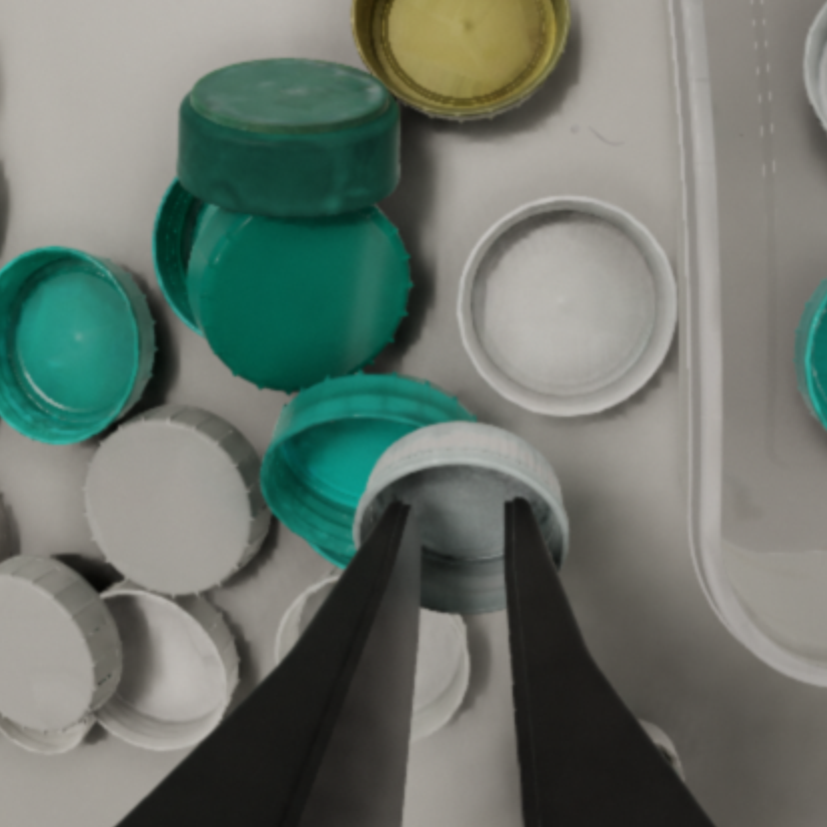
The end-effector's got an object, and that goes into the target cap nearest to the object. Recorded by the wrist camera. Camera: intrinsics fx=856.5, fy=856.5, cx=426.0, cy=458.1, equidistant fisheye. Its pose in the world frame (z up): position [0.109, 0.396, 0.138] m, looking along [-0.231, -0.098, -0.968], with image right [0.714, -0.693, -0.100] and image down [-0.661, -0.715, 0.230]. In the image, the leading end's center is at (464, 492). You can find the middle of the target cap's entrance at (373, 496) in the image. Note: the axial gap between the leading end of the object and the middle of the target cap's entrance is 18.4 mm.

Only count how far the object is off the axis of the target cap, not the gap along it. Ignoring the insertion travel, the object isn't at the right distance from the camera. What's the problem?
It's too close to the camera.
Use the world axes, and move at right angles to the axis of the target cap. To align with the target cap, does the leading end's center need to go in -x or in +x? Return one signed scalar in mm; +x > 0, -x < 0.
-27
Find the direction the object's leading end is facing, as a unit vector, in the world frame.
[0.30, 0.31, -0.90]
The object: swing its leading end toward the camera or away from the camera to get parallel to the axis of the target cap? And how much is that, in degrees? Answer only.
toward, 11°
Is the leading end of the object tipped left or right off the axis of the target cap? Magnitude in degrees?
right, 2°
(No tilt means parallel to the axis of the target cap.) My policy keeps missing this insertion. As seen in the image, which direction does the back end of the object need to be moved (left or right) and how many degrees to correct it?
Right, 2 degrees
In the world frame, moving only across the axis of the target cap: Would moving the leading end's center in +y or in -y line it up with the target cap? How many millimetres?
-y, 3 mm
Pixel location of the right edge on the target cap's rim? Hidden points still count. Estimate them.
(485, 507)
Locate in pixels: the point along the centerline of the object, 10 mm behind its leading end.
(460, 544)
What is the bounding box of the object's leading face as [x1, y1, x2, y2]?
[369, 415, 559, 559]
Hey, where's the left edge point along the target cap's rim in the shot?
(263, 485)
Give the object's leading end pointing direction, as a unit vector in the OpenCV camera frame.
[0.09, -0.63, 0.77]
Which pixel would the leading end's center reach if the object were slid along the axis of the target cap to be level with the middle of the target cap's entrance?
(469, 396)
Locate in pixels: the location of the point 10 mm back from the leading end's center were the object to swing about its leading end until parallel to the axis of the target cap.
(461, 553)
